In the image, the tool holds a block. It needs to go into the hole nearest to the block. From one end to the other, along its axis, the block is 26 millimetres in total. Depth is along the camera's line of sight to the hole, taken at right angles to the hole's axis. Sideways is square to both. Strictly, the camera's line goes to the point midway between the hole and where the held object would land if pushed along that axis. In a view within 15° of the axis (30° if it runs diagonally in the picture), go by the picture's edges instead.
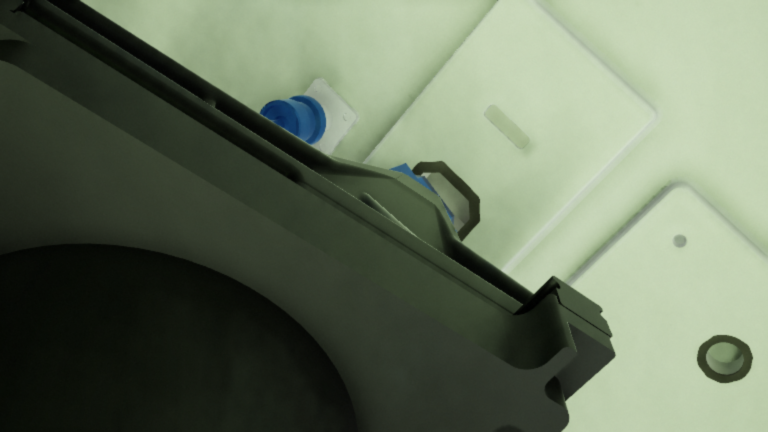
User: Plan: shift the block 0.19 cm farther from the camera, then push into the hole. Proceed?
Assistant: Yes. It's already straight, so go ahead.
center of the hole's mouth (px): (442, 199)
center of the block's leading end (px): (428, 205)
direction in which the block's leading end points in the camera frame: [0.39, -0.18, 0.90]
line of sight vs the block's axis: 22.5 degrees
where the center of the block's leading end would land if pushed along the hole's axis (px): (447, 195)
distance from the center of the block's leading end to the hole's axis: 0.19 cm
